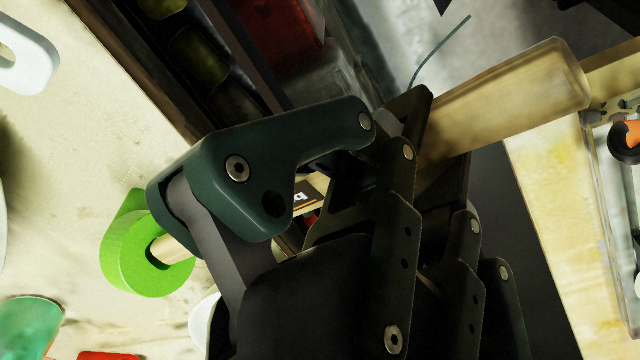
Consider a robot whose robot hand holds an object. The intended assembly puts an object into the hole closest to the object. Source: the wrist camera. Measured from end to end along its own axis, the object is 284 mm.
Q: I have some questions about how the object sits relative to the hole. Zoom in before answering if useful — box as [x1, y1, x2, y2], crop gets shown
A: [110, 190, 210, 290]
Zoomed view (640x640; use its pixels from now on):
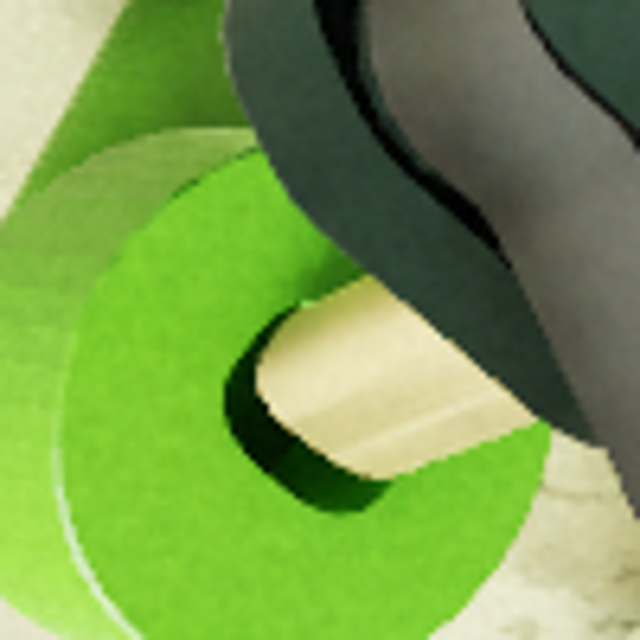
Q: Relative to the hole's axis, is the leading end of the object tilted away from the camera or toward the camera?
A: away
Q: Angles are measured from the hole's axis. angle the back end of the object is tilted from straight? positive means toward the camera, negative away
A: +9.8°
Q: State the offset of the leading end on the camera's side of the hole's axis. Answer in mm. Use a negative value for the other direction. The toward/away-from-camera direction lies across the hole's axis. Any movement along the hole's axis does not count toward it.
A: 0.9
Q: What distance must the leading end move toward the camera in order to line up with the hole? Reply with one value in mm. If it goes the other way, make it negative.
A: -0.9
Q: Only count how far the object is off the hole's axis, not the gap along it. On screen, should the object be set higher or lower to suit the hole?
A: lower
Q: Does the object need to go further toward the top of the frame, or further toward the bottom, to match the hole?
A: Further toward the bottom
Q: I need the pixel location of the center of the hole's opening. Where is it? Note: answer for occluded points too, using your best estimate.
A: (326, 410)
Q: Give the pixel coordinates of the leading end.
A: (350, 392)
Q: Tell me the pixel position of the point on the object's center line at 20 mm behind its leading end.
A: (429, 357)
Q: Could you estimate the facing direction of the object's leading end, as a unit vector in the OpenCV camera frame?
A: [-0.67, 0.30, 0.68]
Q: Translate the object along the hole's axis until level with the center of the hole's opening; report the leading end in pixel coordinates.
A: (324, 388)
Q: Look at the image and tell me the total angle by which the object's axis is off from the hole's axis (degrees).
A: 17.2°
